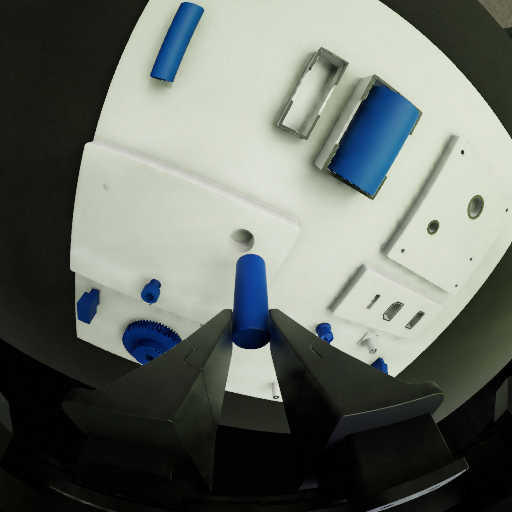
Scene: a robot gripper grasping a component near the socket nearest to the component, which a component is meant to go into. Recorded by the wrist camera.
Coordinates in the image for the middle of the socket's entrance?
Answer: (241, 241)
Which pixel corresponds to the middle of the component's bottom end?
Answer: (250, 265)
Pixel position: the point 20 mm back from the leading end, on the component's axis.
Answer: (250, 290)
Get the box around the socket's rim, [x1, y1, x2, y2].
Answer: [227, 229, 254, 252]
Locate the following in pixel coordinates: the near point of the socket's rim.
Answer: (241, 229)
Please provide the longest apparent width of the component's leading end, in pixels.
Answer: 29
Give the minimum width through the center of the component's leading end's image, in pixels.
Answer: 23
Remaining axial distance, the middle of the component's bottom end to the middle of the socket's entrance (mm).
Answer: 26.3 mm
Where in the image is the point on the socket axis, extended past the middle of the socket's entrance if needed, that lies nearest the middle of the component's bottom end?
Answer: (239, 262)
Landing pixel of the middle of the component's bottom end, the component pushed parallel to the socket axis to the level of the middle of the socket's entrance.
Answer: (250, 243)
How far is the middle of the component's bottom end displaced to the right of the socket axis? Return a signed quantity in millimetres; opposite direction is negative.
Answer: 6.2
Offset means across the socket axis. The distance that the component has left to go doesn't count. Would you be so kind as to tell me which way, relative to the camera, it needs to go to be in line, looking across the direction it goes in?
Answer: Toward the camera
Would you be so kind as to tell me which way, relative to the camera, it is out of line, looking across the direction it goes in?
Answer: Away from the camera
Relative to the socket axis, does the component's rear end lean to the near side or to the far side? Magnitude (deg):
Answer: 6° to the far side
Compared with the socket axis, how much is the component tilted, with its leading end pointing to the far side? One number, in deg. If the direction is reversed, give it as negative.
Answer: -6
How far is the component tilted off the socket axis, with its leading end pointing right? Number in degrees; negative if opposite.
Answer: 0
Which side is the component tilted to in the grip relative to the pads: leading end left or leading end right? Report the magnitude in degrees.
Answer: 1° right
